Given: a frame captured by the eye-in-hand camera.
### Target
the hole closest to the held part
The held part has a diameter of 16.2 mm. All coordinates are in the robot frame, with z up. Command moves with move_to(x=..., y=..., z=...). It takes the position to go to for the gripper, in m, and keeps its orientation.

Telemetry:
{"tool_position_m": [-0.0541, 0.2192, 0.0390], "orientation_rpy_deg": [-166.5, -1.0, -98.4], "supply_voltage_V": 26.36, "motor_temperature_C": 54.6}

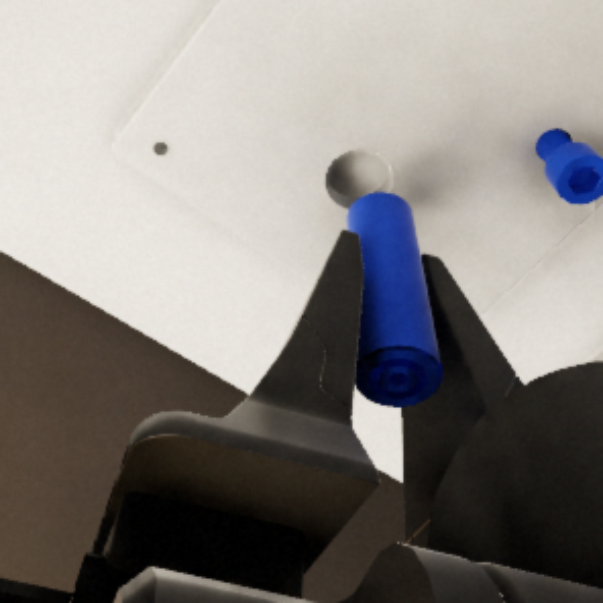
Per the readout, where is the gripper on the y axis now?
0.2192 m

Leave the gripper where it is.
move_to(x=-0.0541, y=0.2192, z=0.0390)
